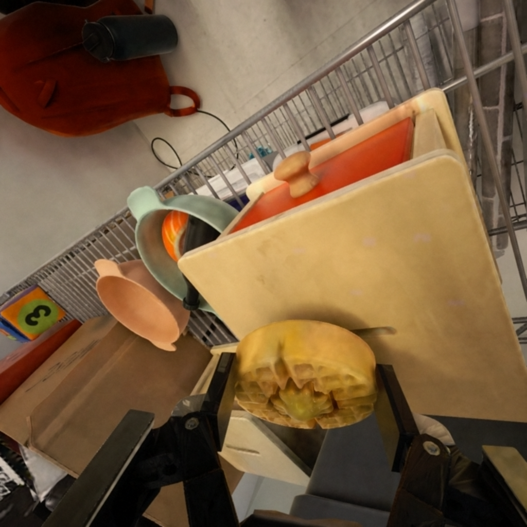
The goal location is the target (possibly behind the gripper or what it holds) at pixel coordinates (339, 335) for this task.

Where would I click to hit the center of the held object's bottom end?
(303, 359)
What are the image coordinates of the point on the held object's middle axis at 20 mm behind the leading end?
(302, 395)
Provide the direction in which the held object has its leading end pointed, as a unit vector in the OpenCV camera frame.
[0.12, -0.65, 0.75]
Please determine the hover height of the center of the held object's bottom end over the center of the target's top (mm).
16.0
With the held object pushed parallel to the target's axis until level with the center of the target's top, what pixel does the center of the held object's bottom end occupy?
(310, 336)
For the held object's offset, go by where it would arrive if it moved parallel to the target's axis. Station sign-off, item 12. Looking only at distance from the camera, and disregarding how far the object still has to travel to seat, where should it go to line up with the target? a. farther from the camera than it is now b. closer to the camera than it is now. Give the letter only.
b
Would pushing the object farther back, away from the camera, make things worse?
Yes
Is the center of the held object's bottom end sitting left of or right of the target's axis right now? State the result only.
left
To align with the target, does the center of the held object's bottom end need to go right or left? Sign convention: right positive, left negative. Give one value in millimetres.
14.5
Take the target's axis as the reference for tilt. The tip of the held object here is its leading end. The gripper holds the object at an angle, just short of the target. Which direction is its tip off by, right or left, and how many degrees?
Left, 15 degrees
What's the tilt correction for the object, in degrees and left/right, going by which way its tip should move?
15° right
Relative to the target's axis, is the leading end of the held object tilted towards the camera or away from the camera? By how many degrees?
1 degree away
